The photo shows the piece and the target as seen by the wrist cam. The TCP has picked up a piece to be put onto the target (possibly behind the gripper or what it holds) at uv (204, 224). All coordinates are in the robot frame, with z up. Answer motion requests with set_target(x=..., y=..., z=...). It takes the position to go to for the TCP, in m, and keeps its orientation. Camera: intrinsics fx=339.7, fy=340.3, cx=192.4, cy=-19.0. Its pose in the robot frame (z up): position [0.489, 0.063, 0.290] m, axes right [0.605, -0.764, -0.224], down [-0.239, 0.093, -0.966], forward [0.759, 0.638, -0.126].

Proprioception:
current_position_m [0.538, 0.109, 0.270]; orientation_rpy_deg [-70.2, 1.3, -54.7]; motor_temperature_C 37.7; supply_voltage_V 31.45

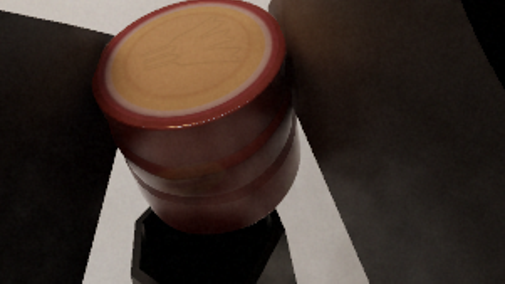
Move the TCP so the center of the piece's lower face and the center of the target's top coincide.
set_target(x=0.529, y=0.107, z=0.262)
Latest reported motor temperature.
37.7 C
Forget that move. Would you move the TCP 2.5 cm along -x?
set_target(x=0.513, y=0.109, z=0.270)
